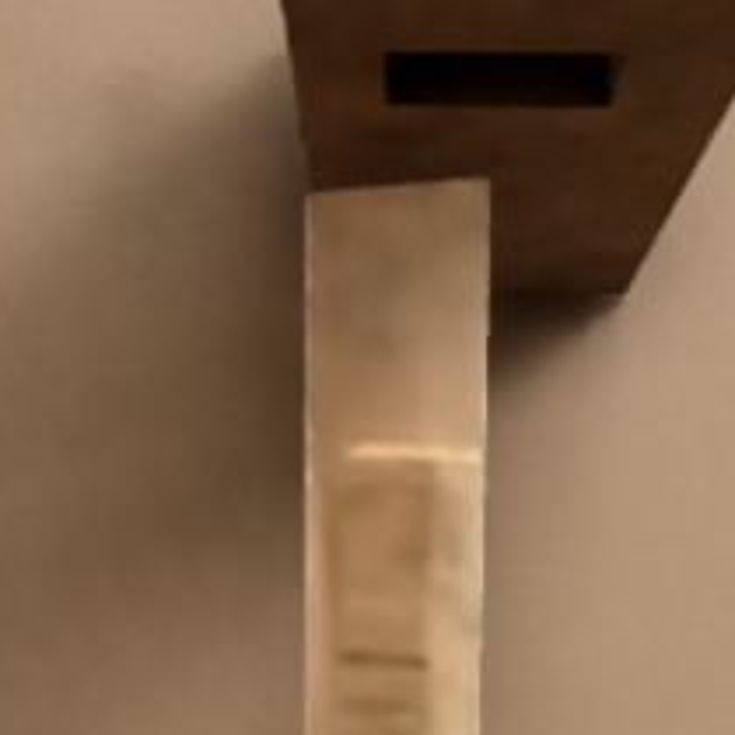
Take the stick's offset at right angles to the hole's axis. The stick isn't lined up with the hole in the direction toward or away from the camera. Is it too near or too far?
Too far

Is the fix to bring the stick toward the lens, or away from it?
Toward the lens, 1 mm.

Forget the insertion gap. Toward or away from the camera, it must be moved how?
Toward the camera

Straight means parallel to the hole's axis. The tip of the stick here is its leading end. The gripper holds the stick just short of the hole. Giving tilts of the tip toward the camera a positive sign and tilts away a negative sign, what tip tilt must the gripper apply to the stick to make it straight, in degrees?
-6.2°

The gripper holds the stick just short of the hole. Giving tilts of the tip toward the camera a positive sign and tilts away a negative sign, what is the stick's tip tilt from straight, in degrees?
+6.2°

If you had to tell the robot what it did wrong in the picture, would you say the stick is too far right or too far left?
I'd say it's too far left.

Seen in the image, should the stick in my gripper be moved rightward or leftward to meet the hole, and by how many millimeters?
Rightward, 9 mm
